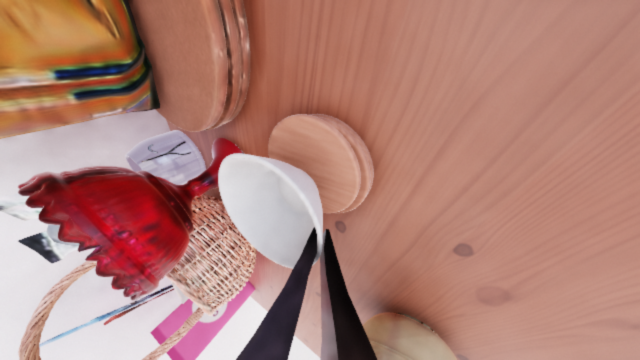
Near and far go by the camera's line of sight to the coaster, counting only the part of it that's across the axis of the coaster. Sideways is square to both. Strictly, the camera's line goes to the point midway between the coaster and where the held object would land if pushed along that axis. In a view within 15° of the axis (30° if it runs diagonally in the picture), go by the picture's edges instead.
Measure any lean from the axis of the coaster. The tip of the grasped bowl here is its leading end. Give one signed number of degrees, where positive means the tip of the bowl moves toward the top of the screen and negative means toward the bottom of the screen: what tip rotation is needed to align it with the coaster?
2
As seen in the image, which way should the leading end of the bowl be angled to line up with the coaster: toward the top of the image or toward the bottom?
top
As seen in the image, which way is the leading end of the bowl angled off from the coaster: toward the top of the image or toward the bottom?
bottom
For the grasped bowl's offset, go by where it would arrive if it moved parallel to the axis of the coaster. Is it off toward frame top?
No
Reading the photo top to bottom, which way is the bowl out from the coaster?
Toward the bottom
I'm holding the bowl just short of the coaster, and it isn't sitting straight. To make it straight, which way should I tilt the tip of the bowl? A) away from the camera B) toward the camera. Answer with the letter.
B
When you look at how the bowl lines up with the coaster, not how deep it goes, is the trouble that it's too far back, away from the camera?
Yes
